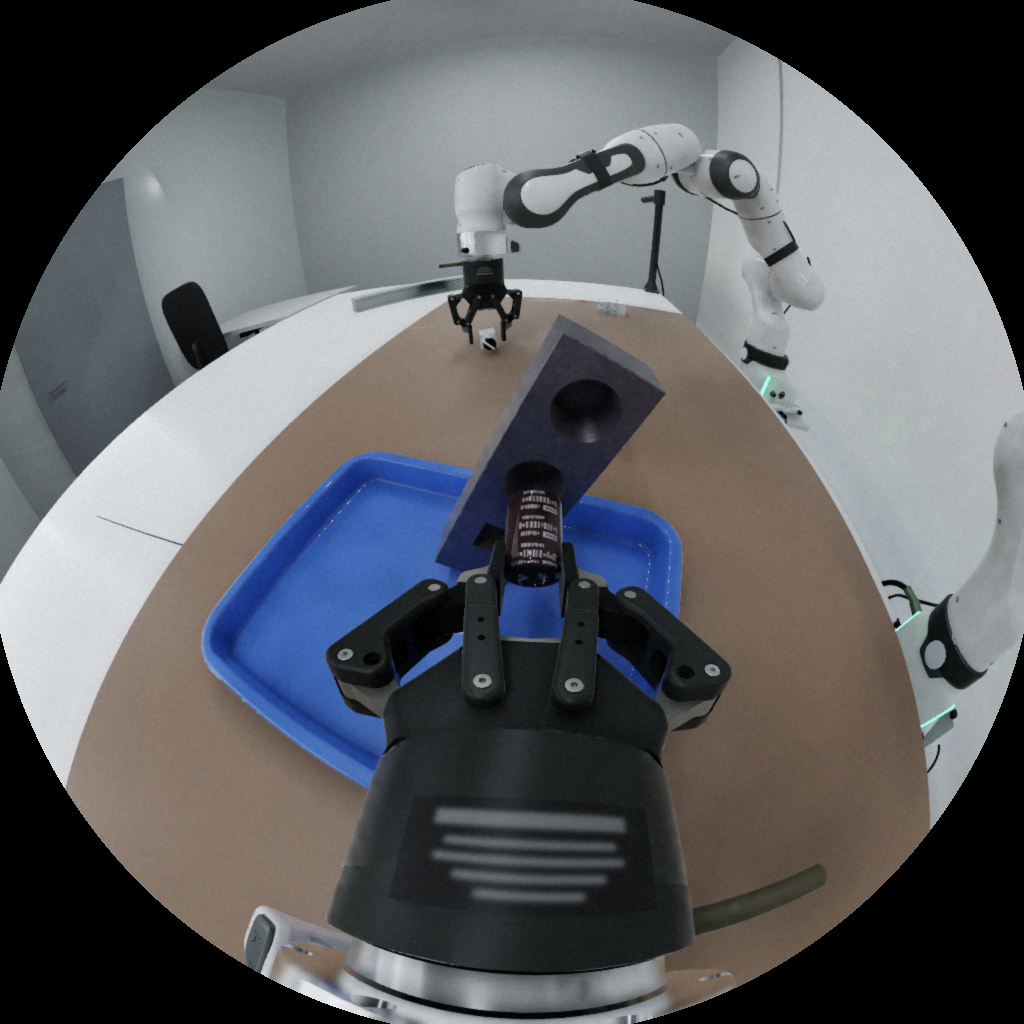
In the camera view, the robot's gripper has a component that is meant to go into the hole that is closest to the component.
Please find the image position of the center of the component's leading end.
(534, 504)

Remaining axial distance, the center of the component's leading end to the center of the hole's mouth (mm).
6 mm

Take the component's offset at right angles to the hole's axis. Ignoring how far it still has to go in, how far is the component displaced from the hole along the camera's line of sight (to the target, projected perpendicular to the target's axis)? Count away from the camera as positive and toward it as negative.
+8 mm

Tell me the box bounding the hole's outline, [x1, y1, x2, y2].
[503, 460, 566, 508]

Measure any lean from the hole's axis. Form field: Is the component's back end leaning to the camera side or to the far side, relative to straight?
The back end leans 12° to the far side.

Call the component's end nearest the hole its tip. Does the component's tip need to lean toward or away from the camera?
It needs to lean away from the camera.

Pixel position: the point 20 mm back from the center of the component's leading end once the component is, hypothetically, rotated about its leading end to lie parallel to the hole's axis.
(533, 530)

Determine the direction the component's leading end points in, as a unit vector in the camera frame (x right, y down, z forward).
[0.06, -0.83, 0.55]

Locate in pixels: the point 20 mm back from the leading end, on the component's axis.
(533, 535)

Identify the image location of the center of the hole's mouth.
(534, 486)

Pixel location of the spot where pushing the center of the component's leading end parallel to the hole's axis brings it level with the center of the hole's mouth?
(535, 496)

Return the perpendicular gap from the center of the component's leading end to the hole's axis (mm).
8
